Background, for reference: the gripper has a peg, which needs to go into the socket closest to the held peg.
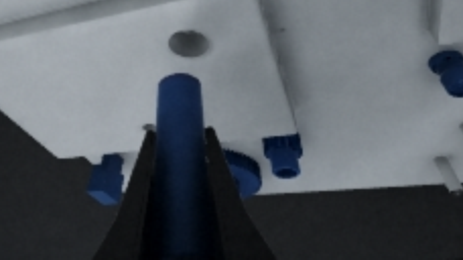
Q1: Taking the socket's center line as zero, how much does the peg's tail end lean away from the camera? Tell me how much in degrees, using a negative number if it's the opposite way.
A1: -2
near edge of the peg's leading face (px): [180, 72]
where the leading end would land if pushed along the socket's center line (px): [183, 44]
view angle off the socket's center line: 50°
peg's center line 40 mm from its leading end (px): [183, 216]
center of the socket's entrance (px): [188, 44]
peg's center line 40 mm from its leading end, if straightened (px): [166, 217]
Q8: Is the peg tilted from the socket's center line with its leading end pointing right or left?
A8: left
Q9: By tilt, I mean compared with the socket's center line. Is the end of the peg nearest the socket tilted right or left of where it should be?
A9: left
